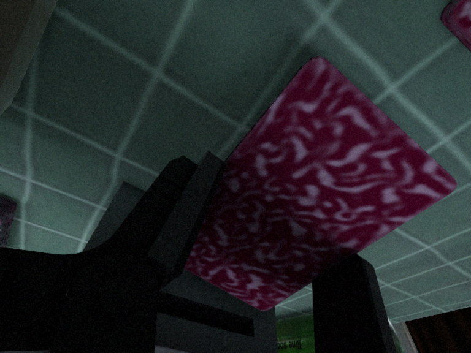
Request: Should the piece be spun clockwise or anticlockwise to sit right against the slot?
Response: anticlockwise
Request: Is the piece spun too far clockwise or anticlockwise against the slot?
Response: clockwise
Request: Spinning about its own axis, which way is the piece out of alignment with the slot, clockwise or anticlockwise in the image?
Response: It's out clockwise.
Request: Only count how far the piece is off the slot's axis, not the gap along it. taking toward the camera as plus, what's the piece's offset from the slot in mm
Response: +2.9 mm
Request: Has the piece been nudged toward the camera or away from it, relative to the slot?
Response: Toward it
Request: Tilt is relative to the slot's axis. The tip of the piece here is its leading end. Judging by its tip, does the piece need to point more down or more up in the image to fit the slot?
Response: up
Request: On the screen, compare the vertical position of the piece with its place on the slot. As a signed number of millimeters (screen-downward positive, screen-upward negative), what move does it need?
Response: +9.9 mm
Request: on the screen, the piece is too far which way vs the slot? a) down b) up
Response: b
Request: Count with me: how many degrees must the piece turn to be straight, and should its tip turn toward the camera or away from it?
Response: 4.3 degrees, away from the camera.
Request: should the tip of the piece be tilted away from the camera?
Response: yes
